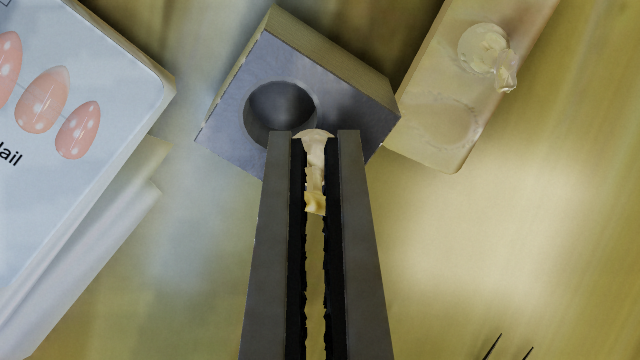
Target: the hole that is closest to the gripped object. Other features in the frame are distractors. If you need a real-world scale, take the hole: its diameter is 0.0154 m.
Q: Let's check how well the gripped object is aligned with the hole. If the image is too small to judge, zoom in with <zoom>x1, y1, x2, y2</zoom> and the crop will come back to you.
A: <zoom>190, 10, 420, 240</zoom>
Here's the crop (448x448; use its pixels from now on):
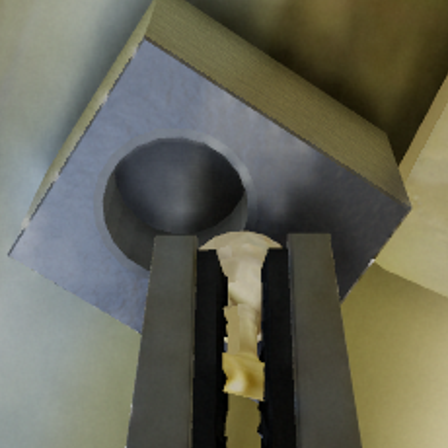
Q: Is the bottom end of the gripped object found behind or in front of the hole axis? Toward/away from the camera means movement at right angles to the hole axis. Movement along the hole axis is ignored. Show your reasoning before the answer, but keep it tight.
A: Leading end at (241, 281), hole at (175, 208)
Gap along the axis ≈ 0.8 mm
Pushed straight in, it lands at (241, 278)
Its miss has a component of 65.1 px away from the viewer
Scale that way ≈ 8.71 px/mm
Offset = 65.1 / 8.71 = 7.5 mm
Final answer: Behind
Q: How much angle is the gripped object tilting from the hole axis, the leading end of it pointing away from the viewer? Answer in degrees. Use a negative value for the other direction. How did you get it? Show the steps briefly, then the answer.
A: Leading end at (241, 281)
20 mm back along its center line: (242, 373)
If it were straight, that would be at (240, 357)
The difference has a component of 16.7 px away from the viewer
At about 9.49 px/mm, that's 16.7 / 9.49 = 1.8 mm
Its back end leans asin(1.8 / 20) = 5° that way, so its leading end points toward the viewer
Final answer: -5
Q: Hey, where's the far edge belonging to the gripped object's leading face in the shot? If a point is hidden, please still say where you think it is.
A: (237, 330)
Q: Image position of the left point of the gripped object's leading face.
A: (185, 277)
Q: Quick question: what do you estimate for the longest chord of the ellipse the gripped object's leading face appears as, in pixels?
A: 111 px
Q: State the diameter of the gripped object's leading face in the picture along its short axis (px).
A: 99 px
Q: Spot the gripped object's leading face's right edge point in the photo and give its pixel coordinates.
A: (297, 285)
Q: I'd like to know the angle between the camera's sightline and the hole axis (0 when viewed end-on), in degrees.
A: 18°
